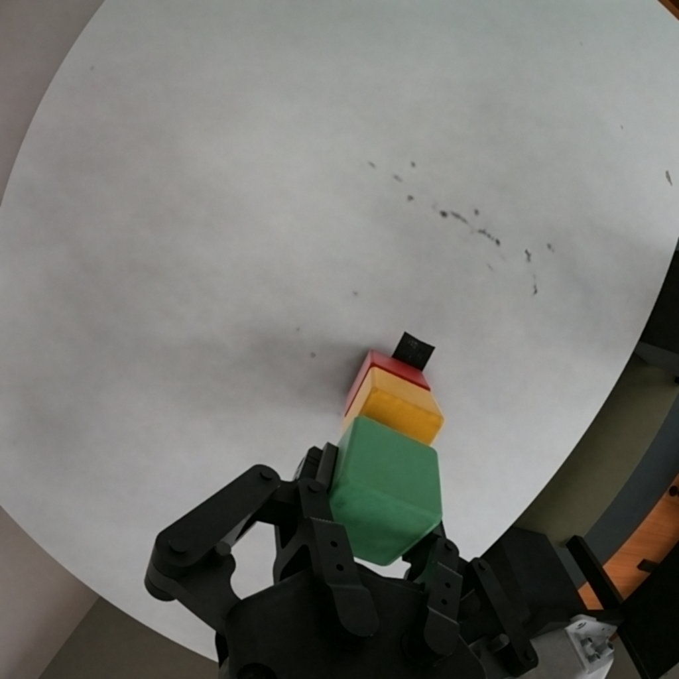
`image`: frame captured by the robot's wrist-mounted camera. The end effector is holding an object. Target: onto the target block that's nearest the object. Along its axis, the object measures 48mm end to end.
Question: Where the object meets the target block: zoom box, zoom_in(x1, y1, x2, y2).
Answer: zoom_in(240, 310, 500, 570)
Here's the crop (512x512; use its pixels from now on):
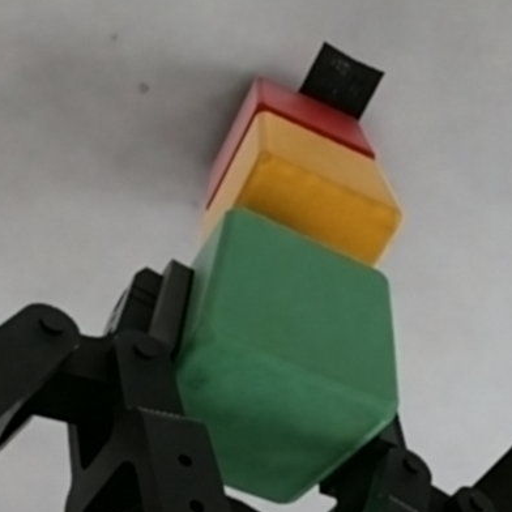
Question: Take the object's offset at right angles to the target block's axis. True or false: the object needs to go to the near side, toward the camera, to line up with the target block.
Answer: True
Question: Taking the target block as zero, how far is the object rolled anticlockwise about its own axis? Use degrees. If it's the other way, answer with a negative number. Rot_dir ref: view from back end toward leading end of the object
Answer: -2
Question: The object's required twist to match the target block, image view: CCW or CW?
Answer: CCW
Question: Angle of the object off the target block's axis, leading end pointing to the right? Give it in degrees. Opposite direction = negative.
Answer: +7
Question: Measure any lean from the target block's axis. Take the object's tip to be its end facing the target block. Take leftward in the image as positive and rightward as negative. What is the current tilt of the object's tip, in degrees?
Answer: -7°
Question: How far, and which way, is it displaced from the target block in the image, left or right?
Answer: 9.1 mm left
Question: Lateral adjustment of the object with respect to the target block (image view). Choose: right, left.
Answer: Right
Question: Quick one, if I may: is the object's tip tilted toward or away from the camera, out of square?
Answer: Toward
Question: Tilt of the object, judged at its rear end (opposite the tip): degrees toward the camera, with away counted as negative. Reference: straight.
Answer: -10°
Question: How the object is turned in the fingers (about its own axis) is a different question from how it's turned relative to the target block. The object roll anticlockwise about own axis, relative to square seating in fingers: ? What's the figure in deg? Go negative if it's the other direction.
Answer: +2
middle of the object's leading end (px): (269, 297)
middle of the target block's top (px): (298, 253)
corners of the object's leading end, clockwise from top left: (231, 198), (391, 272), (300, 376), (157, 314)
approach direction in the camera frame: [0.08, -0.19, 0.98]
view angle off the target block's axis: 28 deg
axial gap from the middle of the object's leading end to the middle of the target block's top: 0.0183 m
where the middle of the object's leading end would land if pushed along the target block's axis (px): (268, 265)
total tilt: 12 deg
